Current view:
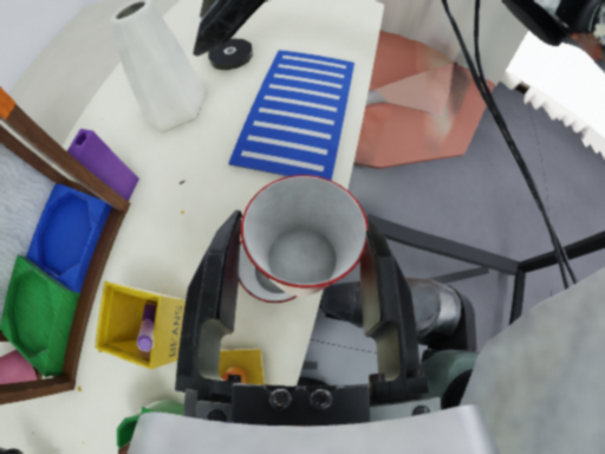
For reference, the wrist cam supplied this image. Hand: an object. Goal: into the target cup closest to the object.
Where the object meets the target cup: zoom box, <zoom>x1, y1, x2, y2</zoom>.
<zoom>190, 170, 430, 410</zoom>
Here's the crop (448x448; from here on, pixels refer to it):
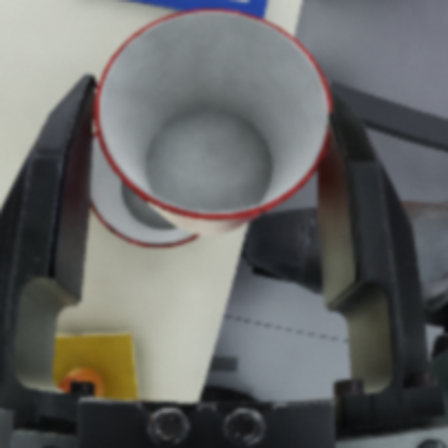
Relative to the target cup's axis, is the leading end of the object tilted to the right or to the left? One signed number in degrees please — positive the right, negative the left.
0
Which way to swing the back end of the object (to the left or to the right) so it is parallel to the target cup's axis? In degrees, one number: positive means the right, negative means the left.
0
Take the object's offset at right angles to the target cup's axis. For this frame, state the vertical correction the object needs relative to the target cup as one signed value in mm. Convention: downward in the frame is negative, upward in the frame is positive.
+7 mm
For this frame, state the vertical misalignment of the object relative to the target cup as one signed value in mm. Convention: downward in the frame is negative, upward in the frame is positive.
-7 mm
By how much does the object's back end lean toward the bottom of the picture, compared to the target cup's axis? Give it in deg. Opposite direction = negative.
-11
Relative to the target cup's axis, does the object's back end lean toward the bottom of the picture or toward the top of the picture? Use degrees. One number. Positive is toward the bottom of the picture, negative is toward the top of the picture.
-11
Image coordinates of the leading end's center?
[207, 180]
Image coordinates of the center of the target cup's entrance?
[158, 170]
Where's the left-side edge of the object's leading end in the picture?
[150, 180]
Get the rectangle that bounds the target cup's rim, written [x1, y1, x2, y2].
[87, 100, 231, 243]
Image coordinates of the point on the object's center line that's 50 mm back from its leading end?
[214, 102]
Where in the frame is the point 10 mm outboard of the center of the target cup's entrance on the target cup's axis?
[156, 164]
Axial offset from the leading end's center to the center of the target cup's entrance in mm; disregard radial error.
Unclear from nearly end-on: roughly 8 to 27 mm. A side view would help.
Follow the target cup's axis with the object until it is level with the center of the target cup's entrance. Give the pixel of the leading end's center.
[206, 189]
